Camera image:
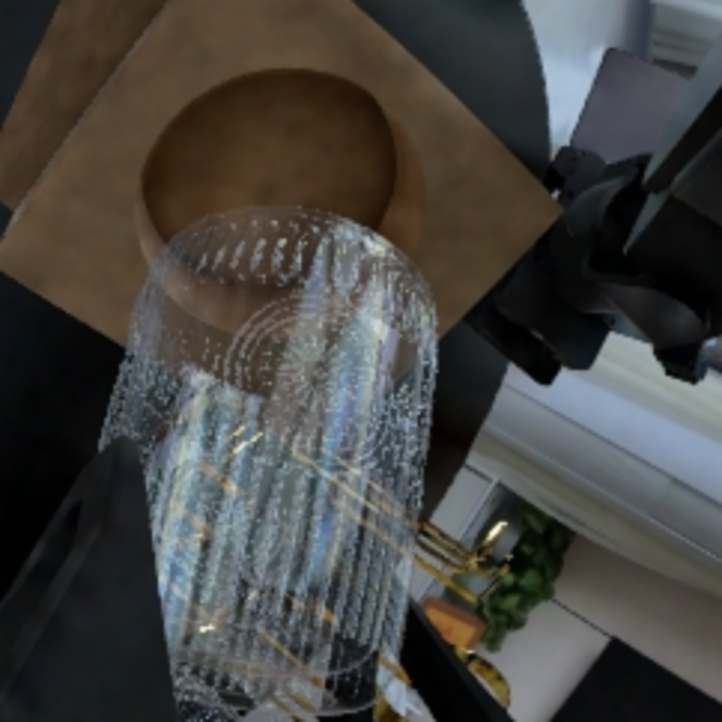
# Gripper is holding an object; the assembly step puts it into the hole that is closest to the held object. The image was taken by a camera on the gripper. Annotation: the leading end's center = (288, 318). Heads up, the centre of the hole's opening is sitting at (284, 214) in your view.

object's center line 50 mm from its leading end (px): (257, 482)
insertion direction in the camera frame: [-0.05, -0.47, 0.88]
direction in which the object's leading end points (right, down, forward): [0.21, -0.69, 0.70]
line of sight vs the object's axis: 48.3°
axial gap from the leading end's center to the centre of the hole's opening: 14.5 mm
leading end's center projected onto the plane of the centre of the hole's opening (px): (281, 291)
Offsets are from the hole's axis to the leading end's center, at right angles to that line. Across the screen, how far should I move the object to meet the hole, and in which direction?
7.0 mm to the right
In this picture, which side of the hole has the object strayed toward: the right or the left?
It has strayed toward the left.
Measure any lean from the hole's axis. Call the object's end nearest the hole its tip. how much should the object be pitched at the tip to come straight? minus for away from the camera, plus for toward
-11.7°
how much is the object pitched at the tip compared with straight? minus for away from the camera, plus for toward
+11.7°
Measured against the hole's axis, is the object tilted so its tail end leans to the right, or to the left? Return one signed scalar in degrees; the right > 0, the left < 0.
-18.8
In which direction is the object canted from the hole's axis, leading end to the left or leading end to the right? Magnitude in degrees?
right, 18.8°
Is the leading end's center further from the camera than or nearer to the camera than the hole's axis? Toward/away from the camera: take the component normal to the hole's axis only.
further
